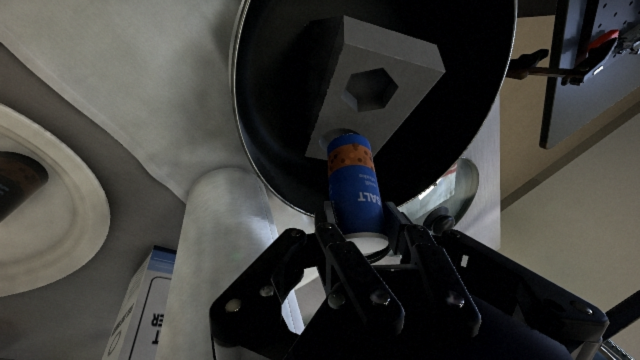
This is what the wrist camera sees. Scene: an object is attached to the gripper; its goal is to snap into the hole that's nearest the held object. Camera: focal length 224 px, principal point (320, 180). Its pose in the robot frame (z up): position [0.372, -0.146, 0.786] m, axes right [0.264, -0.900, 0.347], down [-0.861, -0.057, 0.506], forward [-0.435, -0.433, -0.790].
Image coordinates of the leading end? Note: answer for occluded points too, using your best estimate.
(348, 148)

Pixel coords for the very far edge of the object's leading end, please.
(348, 161)

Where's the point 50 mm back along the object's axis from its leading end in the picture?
(354, 196)

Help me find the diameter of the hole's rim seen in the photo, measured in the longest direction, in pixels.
43 px

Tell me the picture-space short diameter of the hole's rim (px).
27 px

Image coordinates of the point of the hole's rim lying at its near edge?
(340, 128)

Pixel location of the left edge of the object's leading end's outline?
(327, 150)

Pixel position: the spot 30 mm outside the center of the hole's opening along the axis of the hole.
(340, 167)

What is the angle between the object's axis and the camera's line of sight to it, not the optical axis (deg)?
49°

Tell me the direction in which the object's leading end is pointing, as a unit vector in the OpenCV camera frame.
[-0.02, -0.83, 0.55]

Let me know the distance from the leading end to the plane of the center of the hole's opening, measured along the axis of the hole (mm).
21.6 mm

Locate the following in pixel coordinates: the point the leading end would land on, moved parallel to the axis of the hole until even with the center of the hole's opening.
(347, 130)

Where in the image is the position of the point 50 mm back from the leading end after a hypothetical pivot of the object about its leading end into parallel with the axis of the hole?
(349, 199)

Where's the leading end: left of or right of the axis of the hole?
Right

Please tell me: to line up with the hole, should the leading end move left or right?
Left

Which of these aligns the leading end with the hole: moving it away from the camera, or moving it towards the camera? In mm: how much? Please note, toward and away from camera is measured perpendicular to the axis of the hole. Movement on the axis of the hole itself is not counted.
Away, 19.4 mm

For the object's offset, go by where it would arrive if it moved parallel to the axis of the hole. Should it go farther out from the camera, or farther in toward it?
Farther out from the camera, 19.4 mm.

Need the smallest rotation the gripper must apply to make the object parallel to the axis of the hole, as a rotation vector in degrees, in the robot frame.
[-2, -6, 0]

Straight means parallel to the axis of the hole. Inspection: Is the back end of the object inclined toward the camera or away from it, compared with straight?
The back end is inclined 5° toward the camera.

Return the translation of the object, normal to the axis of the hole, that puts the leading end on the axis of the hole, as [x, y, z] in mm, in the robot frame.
[-17.0, -3.7, -11.0]

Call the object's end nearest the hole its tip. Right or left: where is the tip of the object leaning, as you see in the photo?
left

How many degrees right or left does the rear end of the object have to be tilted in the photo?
4° left.

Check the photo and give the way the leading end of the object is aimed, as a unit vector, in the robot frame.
[0.47, -0.17, -0.87]
